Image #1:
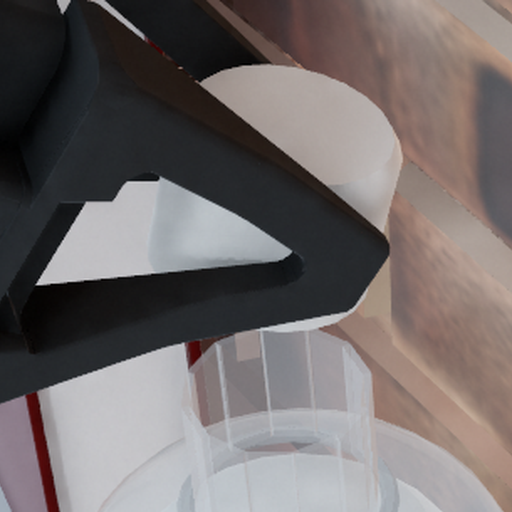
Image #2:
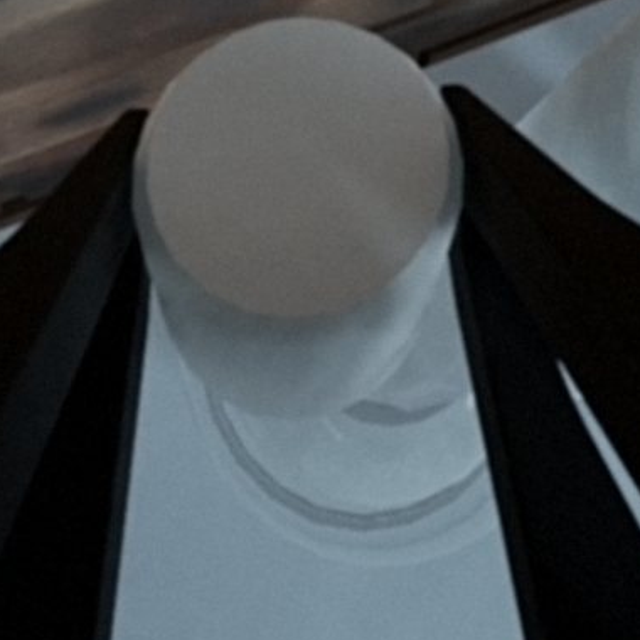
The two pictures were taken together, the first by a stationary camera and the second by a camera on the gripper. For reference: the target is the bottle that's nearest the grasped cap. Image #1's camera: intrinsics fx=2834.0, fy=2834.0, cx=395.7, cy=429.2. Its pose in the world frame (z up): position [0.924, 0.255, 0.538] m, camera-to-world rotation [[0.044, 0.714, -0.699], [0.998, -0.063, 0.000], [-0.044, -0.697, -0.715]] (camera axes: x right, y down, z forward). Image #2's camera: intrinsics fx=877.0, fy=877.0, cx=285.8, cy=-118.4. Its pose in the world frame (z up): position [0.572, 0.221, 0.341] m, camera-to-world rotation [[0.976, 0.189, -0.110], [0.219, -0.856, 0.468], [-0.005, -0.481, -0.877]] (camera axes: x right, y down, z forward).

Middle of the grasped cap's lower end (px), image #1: (258, 261)
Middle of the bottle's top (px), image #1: (276, 389)
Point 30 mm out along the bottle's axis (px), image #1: (262, 257)
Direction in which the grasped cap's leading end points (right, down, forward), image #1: [-0.20, 0.73, 0.65]
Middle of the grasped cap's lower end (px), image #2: (296, 255)
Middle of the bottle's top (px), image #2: (406, 280)
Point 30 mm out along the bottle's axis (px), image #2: (436, 258)
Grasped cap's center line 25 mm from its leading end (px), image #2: (297, 169)
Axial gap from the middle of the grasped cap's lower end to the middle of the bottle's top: 14.7 mm
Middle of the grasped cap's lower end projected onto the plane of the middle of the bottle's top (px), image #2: (296, 265)
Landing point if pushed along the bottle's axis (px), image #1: (265, 324)
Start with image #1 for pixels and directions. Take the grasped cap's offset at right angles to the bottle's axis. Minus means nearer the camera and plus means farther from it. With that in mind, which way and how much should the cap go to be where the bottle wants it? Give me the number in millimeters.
-16.0 mm
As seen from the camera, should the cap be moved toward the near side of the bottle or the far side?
near
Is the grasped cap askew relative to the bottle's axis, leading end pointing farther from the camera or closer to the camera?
Closer
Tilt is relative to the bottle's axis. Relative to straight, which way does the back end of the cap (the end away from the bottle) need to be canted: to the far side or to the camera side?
Camera side
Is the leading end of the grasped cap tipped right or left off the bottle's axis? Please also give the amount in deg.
Left, 14.3°
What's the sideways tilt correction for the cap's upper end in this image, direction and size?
Left, 14.3°
